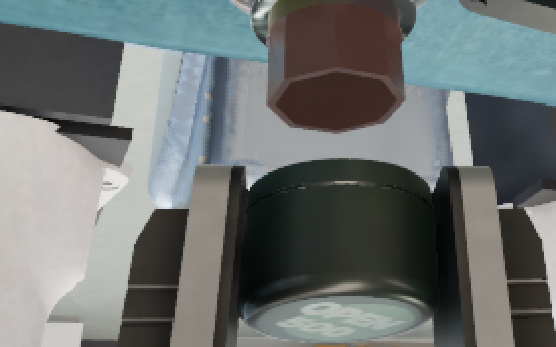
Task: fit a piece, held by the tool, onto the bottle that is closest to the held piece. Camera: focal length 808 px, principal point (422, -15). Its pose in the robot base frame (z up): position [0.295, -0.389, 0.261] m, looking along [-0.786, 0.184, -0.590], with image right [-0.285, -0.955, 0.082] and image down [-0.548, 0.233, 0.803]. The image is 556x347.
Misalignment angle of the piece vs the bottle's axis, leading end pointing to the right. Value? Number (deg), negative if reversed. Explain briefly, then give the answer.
Leading end at (339, 197)
10 mm back along its center line: (339, 259)
If it were straight, that would be at (341, 260)
The difference has a component of 1.7 px to the left
At about 6.6 px/mm, that's 1.7 / 6.6 = 0.3 mm
Its rear end leans asin(0.3 / 10) = 2° that way, so its leading end points to the right
So: 2
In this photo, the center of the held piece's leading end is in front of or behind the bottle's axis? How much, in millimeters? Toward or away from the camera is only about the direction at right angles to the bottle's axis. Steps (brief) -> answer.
Leading end at (339, 197), bottle at (336, 102)
Gap along the axis ≈ 19.8 mm
Pushed straight on, it lands at (337, 88)
Its miss has a component of 14.5 px toward the viewer
Scale that way ≈ 2.75 px/mm
Offset = 14.5 / 2.75 = 5.3 mm
So: 5.3 mm in front
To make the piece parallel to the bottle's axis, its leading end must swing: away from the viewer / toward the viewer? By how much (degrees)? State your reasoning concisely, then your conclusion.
If it were straight, the piece would be seen about 68° from end-on
It's seen about 68° from end-on
Its rear end leans 68 - 68 = 0°
So: 0°
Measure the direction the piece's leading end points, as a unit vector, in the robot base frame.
[-0.02, -0.02, -1.00]
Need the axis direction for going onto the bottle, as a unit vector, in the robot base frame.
[0.00, 0.00, -1.00]
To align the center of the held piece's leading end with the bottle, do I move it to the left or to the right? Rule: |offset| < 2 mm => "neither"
neither
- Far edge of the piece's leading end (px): (340, 230)
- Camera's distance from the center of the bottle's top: 14.7 cm
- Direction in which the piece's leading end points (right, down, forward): [-0.06, -0.80, 0.60]
